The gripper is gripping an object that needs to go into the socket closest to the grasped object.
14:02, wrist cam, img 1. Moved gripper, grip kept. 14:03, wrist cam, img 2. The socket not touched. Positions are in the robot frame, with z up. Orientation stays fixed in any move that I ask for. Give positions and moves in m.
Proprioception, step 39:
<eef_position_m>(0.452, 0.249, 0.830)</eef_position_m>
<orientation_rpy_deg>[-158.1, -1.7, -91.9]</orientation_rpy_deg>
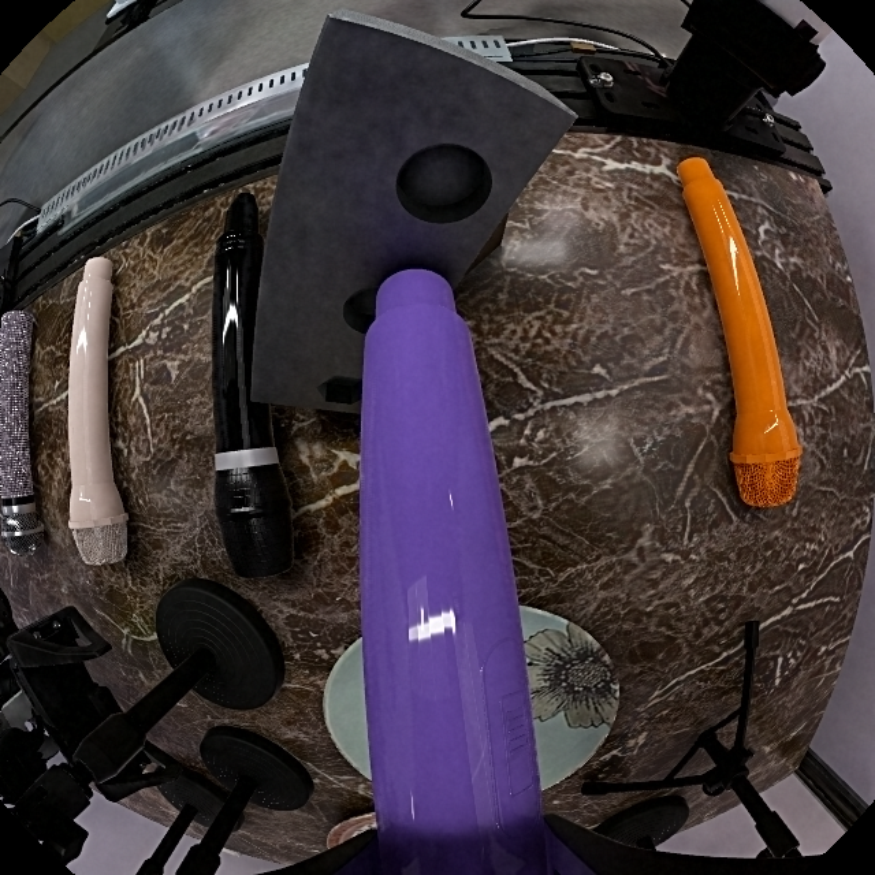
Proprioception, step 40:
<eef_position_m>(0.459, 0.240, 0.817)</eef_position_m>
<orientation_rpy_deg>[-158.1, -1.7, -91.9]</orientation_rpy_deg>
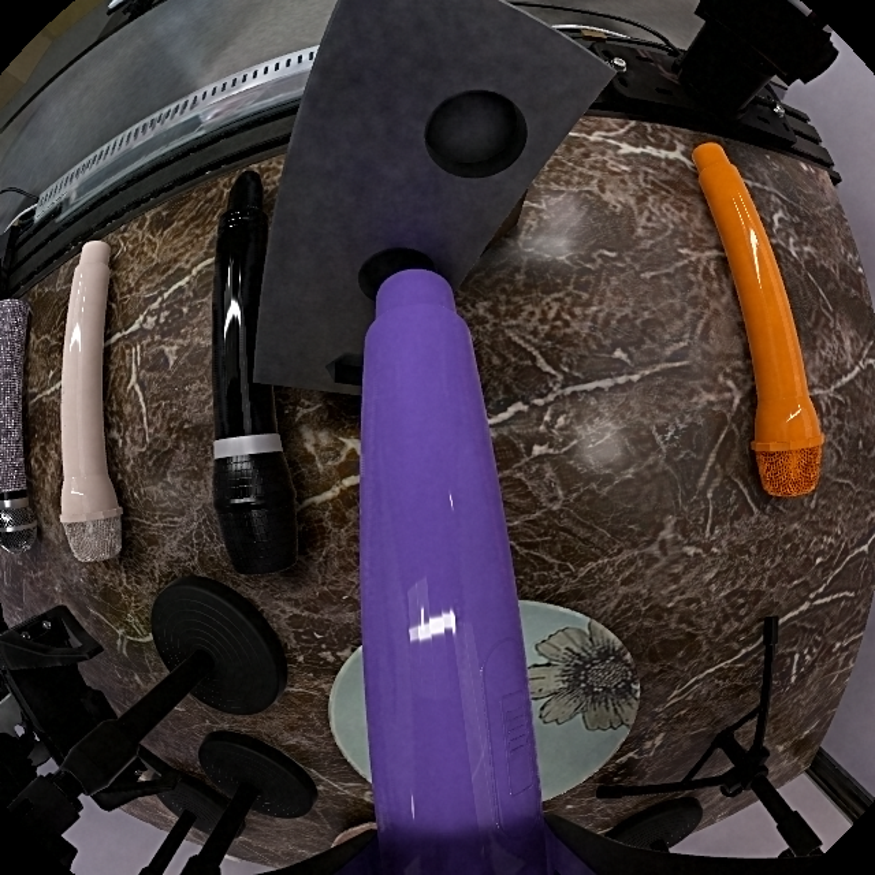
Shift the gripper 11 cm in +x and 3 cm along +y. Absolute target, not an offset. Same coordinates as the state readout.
(0.569, 0.270, 0.817)

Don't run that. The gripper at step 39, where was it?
(0.452, 0.249, 0.830)
